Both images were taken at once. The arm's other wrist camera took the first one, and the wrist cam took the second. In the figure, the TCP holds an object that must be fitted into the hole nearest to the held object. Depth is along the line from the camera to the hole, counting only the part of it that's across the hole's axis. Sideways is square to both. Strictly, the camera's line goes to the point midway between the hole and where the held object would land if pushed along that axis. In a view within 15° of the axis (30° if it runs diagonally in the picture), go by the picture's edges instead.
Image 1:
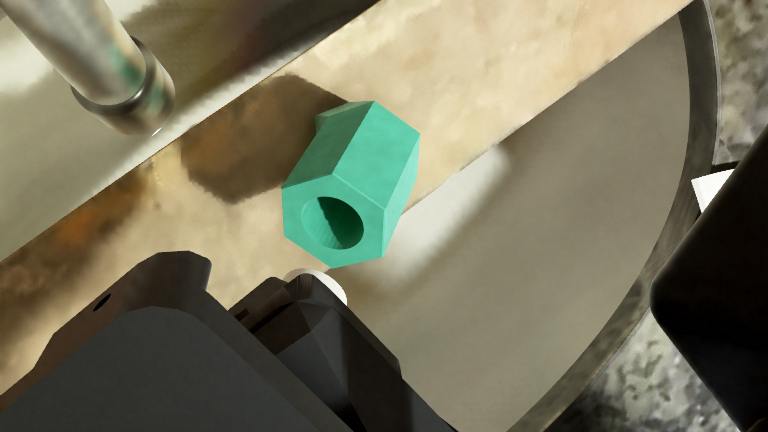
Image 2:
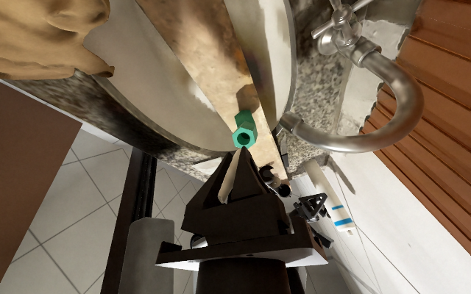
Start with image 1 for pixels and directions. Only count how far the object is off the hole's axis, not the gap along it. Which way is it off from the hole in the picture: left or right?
Right

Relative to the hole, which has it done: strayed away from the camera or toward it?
toward

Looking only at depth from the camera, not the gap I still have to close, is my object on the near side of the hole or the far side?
It's on the near side.
